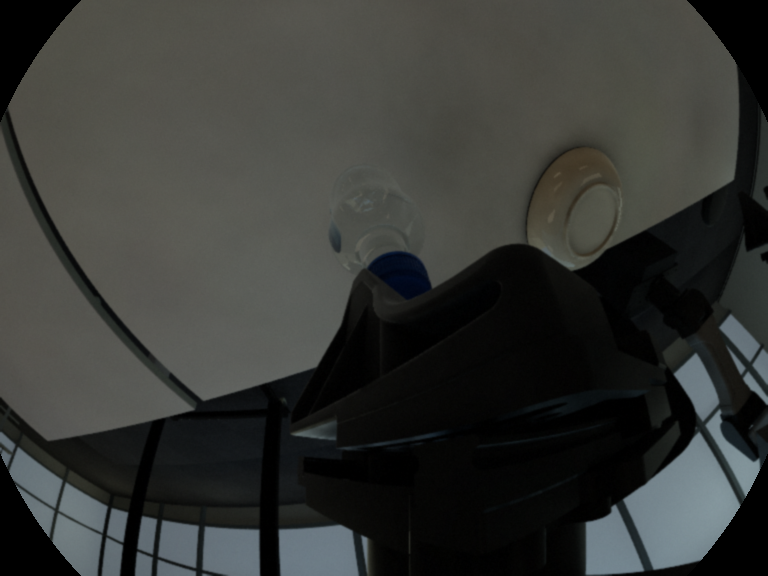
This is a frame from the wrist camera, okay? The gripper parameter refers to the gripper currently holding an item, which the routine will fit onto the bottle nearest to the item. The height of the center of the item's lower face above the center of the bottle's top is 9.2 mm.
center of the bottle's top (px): (387, 264)
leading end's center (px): (395, 277)
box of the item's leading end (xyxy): [364, 250, 426, 300]
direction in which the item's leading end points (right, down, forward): [-0.11, -0.64, 0.76]
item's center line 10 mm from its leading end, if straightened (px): (399, 288)
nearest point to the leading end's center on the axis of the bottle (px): (390, 273)
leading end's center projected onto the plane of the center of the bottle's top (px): (392, 268)

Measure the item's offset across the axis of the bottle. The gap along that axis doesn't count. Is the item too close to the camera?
No.

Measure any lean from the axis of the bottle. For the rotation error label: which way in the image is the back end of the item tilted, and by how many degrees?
Left, 4°

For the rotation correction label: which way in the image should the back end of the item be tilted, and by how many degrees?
Right, 4°

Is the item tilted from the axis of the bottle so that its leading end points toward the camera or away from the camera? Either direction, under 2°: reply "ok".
toward
